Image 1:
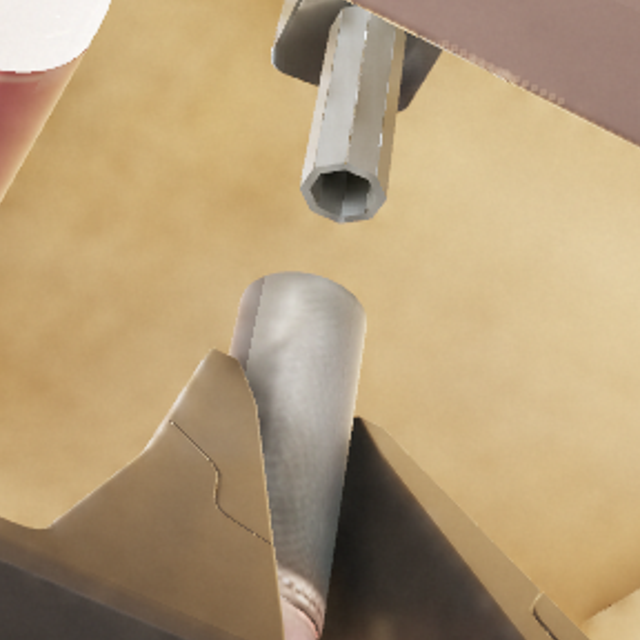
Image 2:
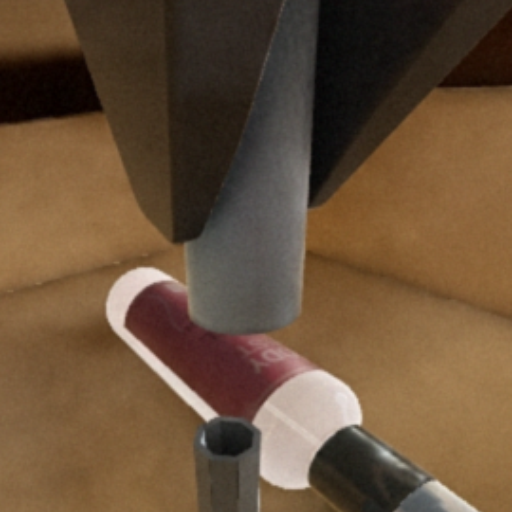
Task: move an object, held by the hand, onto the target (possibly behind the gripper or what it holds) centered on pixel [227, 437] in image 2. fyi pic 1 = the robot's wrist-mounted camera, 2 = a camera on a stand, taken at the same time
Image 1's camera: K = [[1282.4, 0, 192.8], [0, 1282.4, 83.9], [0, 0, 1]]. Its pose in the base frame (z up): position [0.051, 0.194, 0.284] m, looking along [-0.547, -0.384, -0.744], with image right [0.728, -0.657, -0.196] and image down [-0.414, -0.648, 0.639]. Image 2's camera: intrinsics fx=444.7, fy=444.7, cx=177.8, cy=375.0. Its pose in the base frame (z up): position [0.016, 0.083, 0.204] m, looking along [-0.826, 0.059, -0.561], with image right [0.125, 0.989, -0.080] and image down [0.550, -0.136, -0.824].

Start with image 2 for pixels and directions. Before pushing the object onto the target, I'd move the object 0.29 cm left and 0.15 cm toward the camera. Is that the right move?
Yes. It's already straight, so go ahead.
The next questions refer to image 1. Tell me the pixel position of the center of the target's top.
(343, 193)
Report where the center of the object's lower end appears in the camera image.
(302, 314)
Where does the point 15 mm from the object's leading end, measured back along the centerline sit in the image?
(285, 407)
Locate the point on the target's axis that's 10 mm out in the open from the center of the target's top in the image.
(335, 242)
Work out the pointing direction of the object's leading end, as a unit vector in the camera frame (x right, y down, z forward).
[0.20, -0.65, 0.73]
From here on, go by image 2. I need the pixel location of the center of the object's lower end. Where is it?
(243, 308)
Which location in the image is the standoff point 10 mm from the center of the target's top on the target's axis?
(226, 394)
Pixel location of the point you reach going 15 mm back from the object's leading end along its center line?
(243, 207)
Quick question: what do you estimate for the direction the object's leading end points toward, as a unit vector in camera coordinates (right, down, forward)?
[0.09, 0.83, 0.55]
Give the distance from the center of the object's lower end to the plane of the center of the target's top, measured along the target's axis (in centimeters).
2.54
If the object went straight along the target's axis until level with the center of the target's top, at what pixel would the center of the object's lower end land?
(243, 432)
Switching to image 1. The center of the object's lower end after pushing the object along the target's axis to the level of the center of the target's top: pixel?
(325, 182)
